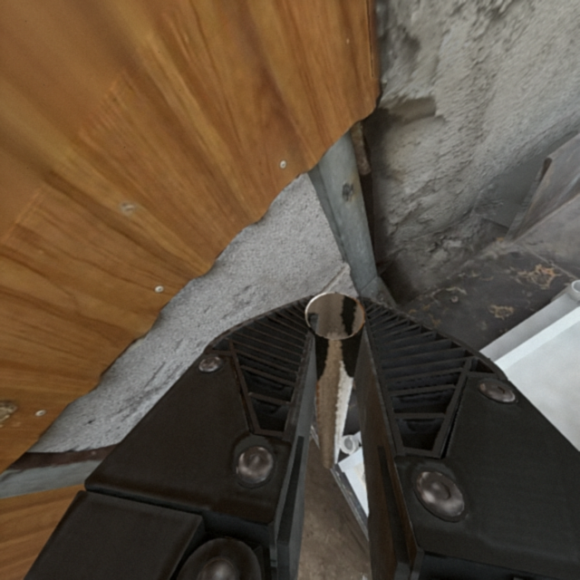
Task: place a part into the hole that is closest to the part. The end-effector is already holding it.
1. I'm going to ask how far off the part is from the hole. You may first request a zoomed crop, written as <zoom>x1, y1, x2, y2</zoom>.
<zoom>280, 410, 380, 510</zoom>
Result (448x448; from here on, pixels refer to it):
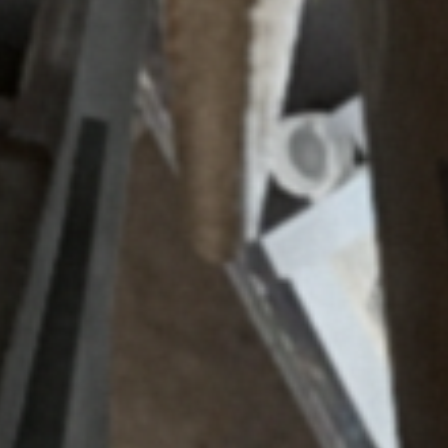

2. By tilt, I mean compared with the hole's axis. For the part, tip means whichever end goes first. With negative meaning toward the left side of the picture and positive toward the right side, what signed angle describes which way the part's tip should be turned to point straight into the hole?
+13°

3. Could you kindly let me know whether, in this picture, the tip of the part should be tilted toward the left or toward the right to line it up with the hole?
The tip should be tilted toward the right.

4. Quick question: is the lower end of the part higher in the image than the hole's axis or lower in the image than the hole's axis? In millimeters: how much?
lower, 6.3 mm

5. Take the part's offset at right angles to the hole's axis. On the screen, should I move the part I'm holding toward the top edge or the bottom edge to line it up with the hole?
top

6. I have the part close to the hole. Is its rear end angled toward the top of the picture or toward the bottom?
Top

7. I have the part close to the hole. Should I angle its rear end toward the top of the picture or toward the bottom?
Bottom
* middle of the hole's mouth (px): (300, 155)
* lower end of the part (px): (219, 218)
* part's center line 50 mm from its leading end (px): (221, 173)
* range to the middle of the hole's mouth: 40.2 cm
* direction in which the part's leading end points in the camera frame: [0.11, 0.66, 0.74]
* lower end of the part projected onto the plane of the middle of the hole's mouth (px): (301, 179)
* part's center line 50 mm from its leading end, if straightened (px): (159, 246)
